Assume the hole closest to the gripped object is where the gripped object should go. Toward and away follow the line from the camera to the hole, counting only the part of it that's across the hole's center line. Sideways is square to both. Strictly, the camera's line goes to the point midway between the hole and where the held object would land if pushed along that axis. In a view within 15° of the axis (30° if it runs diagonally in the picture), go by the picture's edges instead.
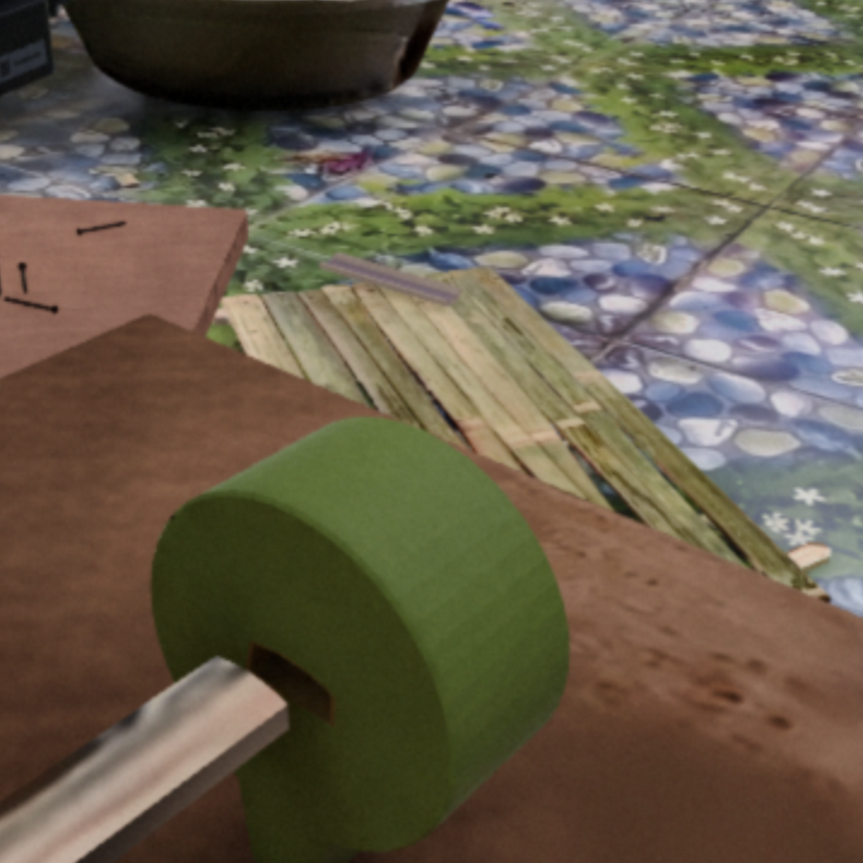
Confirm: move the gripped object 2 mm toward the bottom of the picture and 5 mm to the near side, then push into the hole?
Yes. It's already straight, so go ahead.
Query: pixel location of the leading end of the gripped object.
(251, 688)
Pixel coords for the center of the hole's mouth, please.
(290, 679)
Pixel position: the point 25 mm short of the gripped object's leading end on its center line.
(88, 804)
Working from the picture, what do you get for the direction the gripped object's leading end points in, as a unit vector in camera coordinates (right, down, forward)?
[0.57, -0.38, 0.73]
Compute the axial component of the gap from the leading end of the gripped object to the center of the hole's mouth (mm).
2 mm
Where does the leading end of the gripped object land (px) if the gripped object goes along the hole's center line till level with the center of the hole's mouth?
(264, 678)
